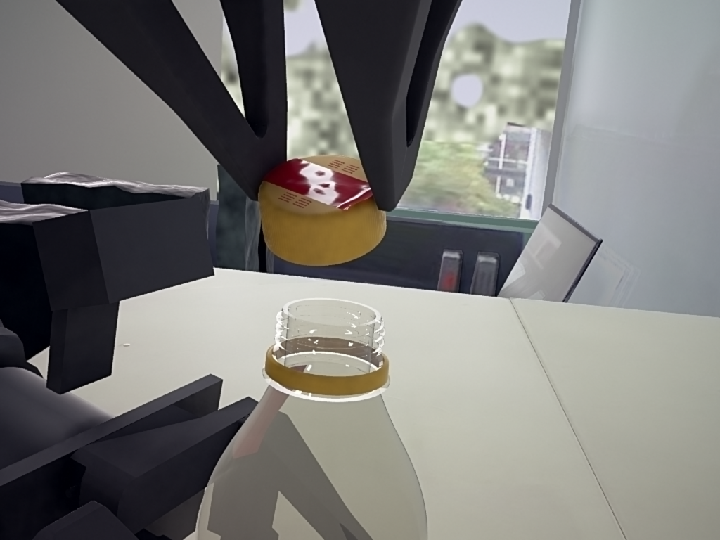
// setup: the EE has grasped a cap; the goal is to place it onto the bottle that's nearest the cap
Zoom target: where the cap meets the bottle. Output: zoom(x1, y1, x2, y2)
zoom(180, 110, 460, 390)
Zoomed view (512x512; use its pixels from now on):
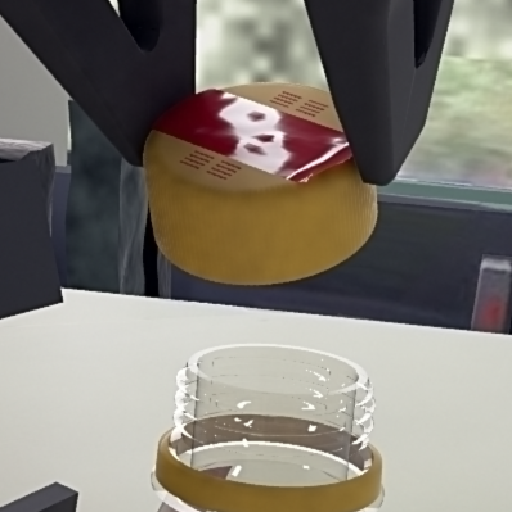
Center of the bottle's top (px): (278, 367)
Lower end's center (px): (265, 217)
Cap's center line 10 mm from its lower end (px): (258, 152)
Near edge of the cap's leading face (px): (267, 284)
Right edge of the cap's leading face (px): (377, 211)
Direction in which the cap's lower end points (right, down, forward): [0.06, 0.79, 0.61]
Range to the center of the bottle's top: 18.2 cm
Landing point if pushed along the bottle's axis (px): (254, 364)
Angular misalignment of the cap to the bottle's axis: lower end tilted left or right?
Right
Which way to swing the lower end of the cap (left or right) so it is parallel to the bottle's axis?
Left
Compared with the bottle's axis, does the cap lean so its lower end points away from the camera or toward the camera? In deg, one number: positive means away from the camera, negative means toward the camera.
25
